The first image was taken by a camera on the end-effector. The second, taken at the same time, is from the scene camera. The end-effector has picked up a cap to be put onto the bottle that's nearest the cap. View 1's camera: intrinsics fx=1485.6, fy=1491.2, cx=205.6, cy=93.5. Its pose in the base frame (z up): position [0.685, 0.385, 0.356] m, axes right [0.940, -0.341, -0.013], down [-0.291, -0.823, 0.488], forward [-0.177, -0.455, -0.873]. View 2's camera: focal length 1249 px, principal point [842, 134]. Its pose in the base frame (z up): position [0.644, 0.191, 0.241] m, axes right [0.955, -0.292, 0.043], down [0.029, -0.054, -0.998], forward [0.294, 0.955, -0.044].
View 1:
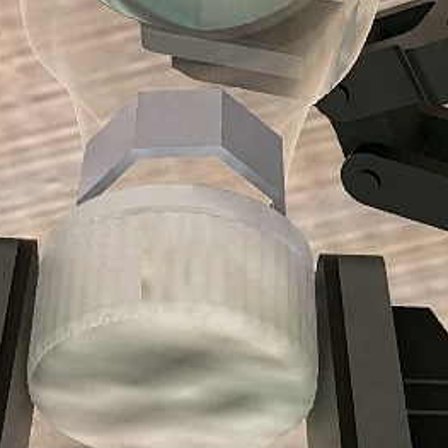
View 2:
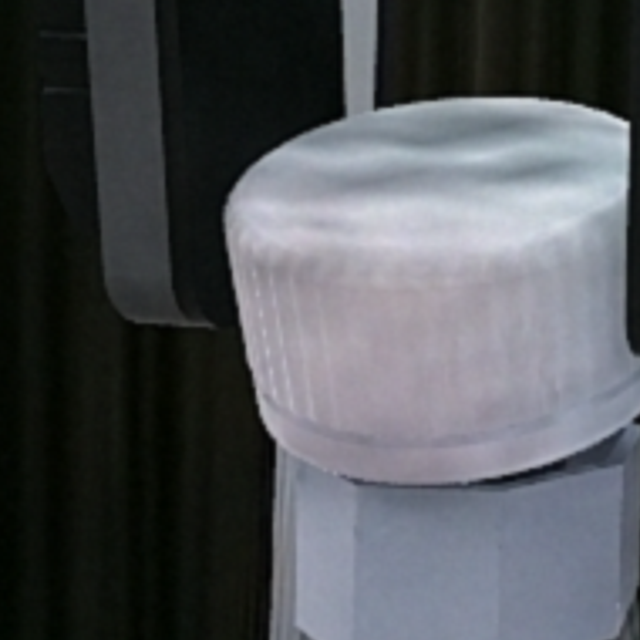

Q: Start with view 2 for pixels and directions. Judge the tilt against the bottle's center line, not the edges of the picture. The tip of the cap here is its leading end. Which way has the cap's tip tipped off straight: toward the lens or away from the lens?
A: Away from the lens, by 18°.
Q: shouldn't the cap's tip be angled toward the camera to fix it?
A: yes
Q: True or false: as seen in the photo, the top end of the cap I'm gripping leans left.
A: True
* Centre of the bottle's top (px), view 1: [183, 236]
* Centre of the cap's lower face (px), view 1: [176, 267]
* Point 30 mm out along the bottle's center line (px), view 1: [175, 408]
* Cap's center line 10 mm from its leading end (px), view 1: [174, 342]
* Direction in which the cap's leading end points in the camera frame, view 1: [0.02, -0.75, 0.66]
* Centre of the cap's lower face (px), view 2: [476, 360]
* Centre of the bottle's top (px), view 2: [480, 438]
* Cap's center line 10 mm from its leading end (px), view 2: [464, 247]
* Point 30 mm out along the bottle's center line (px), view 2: [492, 58]
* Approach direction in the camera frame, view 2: [-0.04, 1.00, 0.04]
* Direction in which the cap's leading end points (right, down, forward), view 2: [-0.02, 0.93, 0.37]
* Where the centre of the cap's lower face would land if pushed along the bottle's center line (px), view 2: [473, 437]
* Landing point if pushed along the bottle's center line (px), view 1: [178, 236]
